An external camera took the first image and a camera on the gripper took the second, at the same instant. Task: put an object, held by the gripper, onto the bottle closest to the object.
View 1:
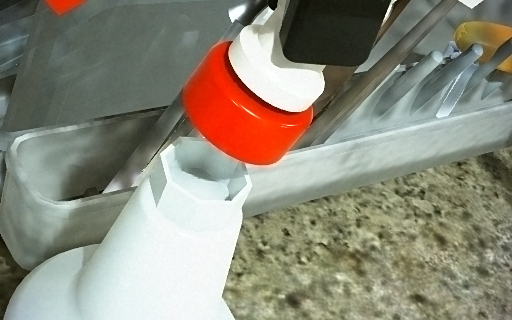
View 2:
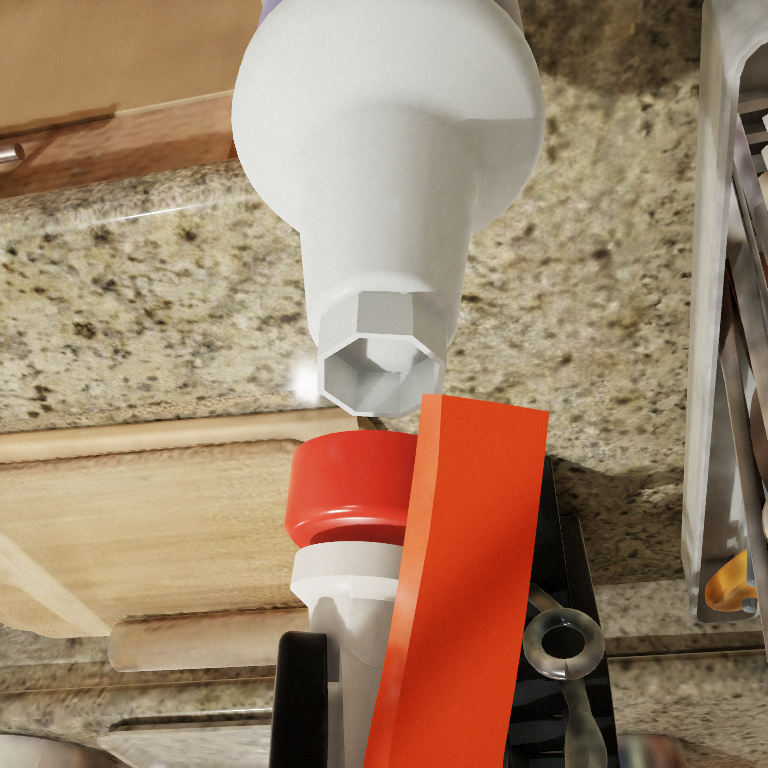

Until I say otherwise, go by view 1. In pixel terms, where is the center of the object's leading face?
(235, 118)

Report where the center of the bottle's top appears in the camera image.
(206, 169)

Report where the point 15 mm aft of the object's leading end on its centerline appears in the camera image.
(265, 80)

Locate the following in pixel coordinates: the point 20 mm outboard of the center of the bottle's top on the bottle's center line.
(229, 119)

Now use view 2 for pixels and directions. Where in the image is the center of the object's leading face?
(379, 466)

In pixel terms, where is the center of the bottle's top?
(380, 377)

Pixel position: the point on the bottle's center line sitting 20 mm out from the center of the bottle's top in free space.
(378, 459)

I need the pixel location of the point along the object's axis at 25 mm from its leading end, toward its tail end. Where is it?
(371, 601)

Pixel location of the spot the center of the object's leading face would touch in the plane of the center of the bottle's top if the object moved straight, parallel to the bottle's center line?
(382, 384)

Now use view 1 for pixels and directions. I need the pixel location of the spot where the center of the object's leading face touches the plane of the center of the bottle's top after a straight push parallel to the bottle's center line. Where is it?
(212, 169)

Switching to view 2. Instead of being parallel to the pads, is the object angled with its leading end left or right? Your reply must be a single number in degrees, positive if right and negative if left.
1

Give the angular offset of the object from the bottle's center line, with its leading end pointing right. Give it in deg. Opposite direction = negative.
2

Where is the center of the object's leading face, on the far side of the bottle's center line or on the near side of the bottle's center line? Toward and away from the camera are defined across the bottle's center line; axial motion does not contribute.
far side

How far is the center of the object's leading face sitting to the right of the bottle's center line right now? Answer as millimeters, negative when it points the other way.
0.3

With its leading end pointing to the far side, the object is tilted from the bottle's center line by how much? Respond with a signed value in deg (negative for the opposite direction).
-12

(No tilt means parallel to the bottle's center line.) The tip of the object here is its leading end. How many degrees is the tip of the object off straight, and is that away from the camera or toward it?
12°, toward the camera

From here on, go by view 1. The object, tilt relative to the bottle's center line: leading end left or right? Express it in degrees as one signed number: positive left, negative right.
11

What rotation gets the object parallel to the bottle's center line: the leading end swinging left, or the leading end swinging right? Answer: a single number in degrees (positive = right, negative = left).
11

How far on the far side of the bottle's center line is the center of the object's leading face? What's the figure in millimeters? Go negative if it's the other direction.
1.3
